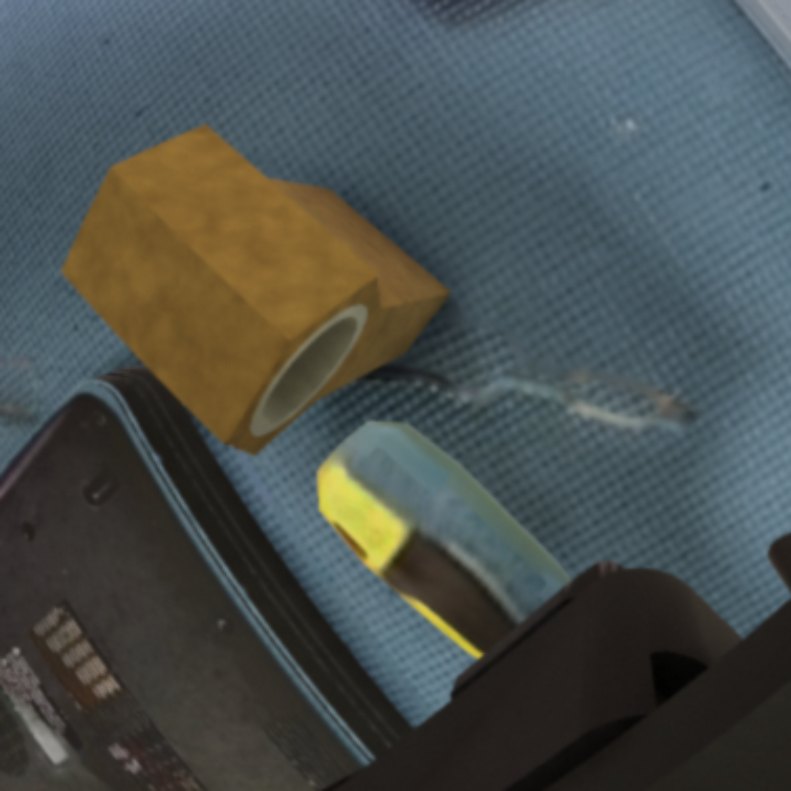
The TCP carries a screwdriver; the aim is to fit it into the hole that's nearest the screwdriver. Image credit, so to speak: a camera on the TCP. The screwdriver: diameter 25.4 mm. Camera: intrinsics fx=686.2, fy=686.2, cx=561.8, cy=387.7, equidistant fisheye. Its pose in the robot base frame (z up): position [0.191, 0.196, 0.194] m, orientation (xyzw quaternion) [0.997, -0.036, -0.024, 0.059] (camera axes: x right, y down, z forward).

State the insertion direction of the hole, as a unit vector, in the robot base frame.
[-0.71, 0.70, 0.00]
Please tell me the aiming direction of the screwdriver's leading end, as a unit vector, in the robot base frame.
[-0.67, 0.75, -0.01]
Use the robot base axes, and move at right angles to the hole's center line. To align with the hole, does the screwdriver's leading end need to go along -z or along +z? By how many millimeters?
-z, 6.1 mm
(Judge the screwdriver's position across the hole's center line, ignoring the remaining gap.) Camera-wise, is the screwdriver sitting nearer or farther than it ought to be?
nearer
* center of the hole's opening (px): [310, 371]
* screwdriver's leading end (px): [340, 444]
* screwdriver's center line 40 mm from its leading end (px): [500, 596]
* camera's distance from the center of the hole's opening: 13.2 cm
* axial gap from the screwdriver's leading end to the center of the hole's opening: 14.1 mm
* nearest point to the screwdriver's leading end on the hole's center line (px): [364, 420]
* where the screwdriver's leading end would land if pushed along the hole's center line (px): [284, 393]
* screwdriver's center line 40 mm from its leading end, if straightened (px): [510, 586]
